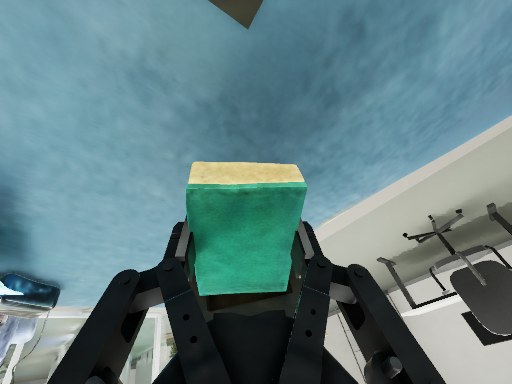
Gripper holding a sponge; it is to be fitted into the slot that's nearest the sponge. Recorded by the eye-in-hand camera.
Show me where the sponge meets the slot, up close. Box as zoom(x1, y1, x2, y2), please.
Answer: zoom(130, 130, 350, 350)
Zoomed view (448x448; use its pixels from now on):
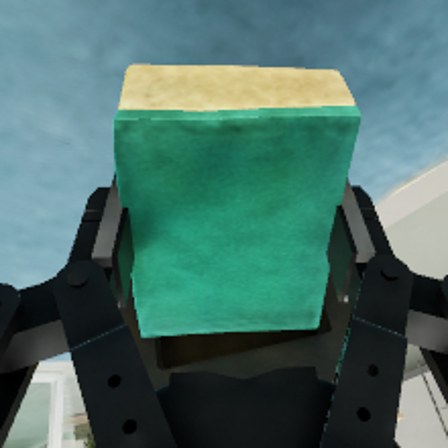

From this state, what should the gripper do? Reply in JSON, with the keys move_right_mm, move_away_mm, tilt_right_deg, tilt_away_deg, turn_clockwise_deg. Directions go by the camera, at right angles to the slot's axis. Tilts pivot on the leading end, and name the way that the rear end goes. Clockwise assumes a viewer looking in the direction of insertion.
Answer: {"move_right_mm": 4.8, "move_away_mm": -2.4, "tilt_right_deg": 0, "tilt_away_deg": -15, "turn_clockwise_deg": -9}

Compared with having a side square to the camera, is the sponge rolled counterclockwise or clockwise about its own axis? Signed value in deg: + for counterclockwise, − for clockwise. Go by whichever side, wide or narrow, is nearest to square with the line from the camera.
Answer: 4

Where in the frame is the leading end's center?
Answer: (229, 304)

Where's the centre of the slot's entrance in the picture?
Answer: (240, 313)

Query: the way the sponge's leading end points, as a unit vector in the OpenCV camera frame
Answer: [-0.05, 0.82, 0.57]

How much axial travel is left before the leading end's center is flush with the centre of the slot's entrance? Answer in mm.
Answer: 3 mm

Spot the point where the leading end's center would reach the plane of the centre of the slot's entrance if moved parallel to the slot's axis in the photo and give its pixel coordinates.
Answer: (229, 307)
